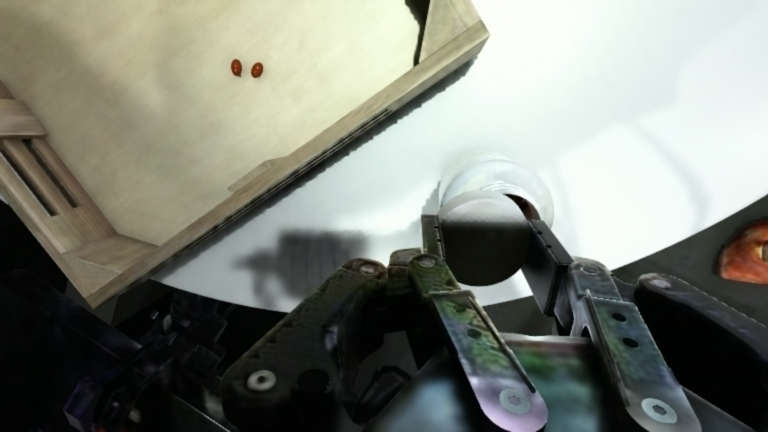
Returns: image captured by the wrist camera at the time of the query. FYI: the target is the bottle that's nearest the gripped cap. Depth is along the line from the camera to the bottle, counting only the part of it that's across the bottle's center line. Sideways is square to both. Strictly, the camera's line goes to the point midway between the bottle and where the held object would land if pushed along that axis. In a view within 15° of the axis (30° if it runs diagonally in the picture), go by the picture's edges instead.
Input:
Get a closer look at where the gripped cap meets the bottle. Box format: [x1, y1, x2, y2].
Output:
[390, 150, 600, 360]
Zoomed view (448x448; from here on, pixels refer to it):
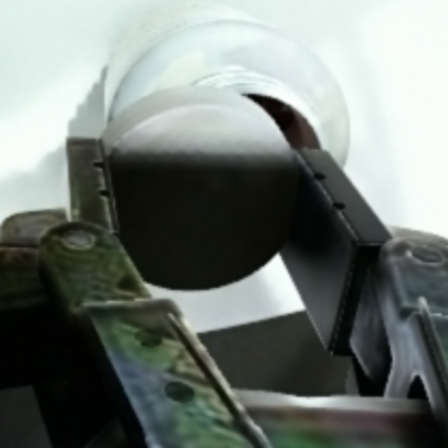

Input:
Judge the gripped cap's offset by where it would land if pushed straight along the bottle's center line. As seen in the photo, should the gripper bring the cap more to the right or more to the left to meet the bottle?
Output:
It should bring it more to the right.

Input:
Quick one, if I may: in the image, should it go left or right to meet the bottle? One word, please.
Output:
right

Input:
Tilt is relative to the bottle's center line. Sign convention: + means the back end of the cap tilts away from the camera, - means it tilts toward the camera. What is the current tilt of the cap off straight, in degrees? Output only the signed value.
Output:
+11

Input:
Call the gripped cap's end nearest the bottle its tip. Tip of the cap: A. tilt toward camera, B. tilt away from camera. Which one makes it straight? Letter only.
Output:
B

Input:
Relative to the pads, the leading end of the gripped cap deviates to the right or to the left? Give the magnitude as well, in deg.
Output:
0°

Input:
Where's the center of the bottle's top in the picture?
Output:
[244, 167]

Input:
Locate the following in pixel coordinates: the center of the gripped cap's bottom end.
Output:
[187, 178]

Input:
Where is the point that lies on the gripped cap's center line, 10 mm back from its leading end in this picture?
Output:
[196, 201]

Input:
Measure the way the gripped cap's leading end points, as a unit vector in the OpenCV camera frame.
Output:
[0.04, -0.40, 0.92]

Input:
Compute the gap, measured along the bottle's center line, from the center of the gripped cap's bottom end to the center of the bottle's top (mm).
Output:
7.1 mm

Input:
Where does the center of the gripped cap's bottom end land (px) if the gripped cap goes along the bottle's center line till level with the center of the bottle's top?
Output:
[183, 169]

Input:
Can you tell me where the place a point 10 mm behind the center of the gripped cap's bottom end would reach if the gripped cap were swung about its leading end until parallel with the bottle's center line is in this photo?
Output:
[192, 192]
